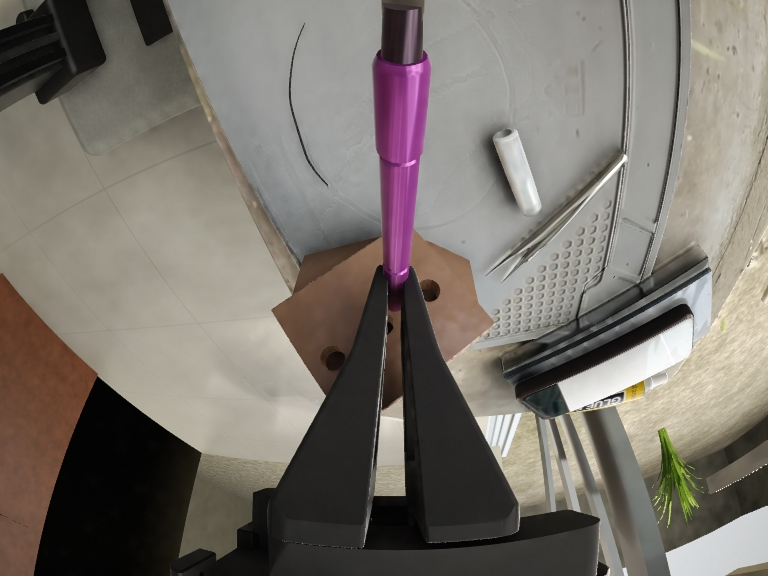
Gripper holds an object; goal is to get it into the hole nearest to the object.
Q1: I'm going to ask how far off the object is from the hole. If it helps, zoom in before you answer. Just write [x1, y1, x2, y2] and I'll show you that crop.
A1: [340, 260, 440, 360]
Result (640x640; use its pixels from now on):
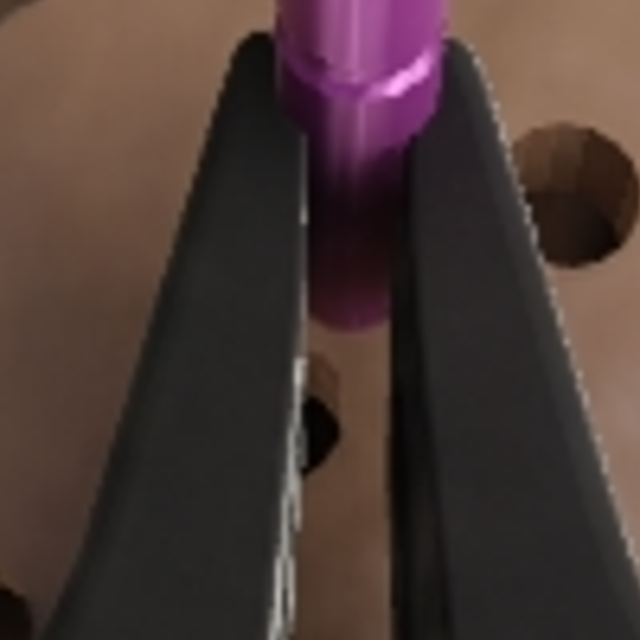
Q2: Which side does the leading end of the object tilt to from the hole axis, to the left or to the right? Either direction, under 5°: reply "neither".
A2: neither
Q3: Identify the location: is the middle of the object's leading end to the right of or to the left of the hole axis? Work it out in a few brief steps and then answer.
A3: Leading end at (350, 286), hole at (266, 408)
Gap along the axis ≈ 11.4 mm
Pushed straight in, it lands at (350, 343)
Its miss has a component of 87.4 px to the right
Scale that way ≈ 16.3 px/mm
Offset = 87.4 / 16.3 = 5.4 mm
=> right
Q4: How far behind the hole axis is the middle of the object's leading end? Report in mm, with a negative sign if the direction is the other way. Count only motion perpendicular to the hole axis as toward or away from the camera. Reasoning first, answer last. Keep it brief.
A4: Leading end at (350, 286), hole at (266, 408)
Gap along the axis ≈ 11.4 mm
Pushed straight in, it lands at (350, 343)
Its miss has a component of 59.8 px away from the viewer
Scale that way ≈ 15.65 px/mm
Offset = 59.8 / 15.65 = 3.8 mm
=> 3.8
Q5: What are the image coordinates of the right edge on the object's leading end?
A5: (413, 282)
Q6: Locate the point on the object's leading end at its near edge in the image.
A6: (354, 345)
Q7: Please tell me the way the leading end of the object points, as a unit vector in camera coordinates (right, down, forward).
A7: [0.02, 0.41, 0.91]
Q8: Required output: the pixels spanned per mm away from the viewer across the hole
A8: 15.8
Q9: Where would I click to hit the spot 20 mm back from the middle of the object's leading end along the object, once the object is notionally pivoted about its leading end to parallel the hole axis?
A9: (351, 157)
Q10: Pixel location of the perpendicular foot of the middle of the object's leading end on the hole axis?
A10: (259, 356)
